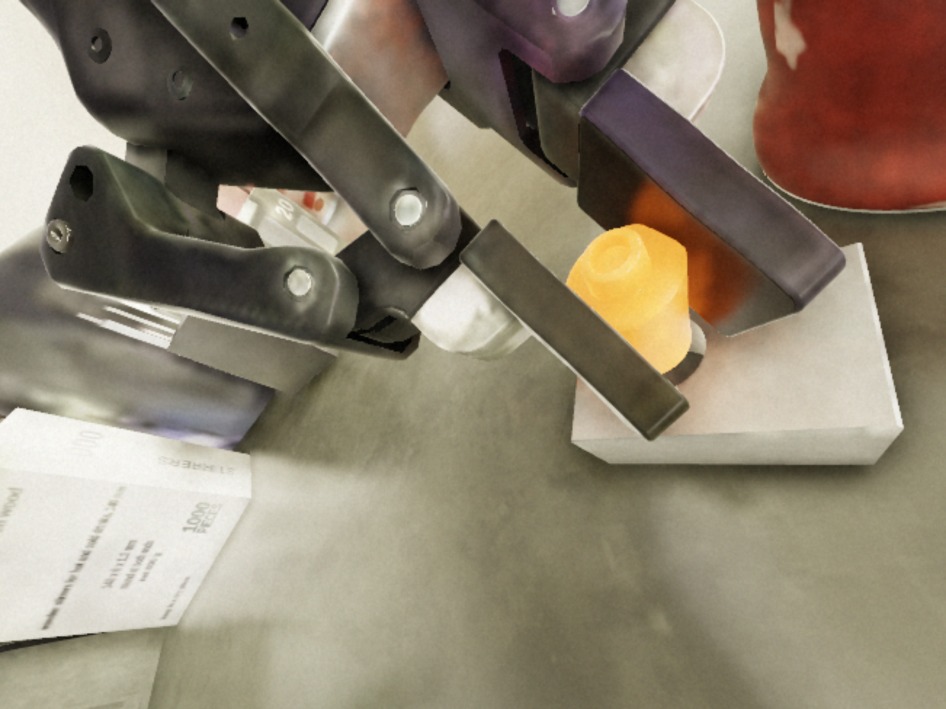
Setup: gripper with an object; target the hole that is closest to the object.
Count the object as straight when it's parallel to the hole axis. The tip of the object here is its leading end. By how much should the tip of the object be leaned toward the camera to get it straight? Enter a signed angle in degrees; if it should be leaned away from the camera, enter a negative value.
7.4°
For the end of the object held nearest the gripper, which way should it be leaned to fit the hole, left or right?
left
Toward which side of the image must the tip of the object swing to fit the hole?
Right
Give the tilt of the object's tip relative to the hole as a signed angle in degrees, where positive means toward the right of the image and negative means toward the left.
-3.3°
